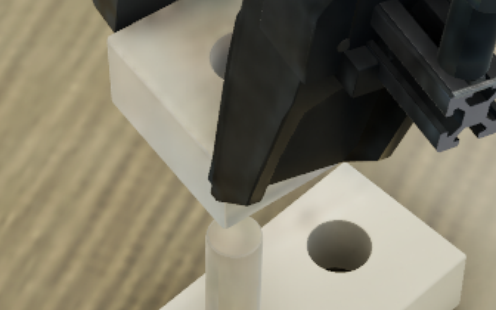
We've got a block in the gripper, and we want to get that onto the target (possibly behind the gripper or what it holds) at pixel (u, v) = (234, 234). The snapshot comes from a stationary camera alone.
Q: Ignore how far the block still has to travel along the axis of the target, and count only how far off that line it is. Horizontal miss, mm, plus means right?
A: 1.4 mm
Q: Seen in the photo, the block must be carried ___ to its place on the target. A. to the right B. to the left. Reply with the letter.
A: B
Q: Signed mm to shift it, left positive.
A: 1.4 mm
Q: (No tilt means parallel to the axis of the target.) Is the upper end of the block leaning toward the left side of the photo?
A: Yes
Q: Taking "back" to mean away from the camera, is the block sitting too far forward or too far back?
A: too far forward
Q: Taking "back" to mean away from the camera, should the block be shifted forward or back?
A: back
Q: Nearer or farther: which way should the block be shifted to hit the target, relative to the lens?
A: Farther
